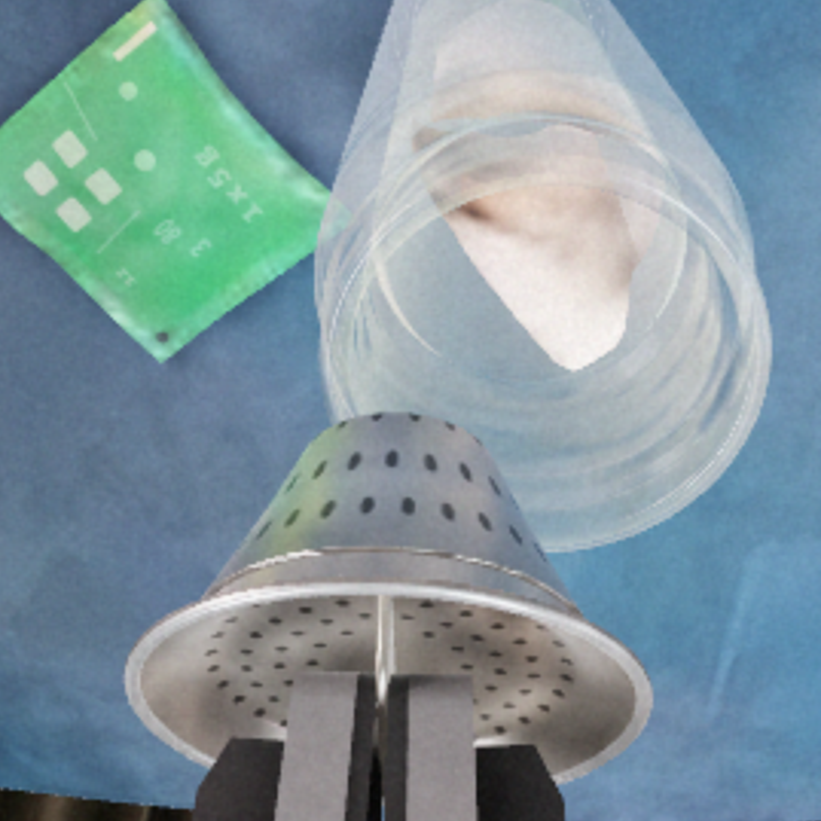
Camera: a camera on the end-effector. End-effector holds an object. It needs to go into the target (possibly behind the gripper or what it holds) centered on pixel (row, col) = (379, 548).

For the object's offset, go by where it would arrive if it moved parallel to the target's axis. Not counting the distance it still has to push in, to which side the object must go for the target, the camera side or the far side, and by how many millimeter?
To the far side, 2 mm.
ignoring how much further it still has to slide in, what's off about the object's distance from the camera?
it's too close
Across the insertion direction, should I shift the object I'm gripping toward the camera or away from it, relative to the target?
I should shift it away from the camera.
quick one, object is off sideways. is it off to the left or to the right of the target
to the left
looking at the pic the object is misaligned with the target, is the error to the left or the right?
to the left
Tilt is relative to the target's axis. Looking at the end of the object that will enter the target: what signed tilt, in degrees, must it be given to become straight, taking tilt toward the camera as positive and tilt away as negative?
-17°
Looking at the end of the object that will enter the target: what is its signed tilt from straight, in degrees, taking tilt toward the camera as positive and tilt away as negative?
17°
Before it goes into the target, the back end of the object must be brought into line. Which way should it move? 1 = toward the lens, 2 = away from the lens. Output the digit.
1
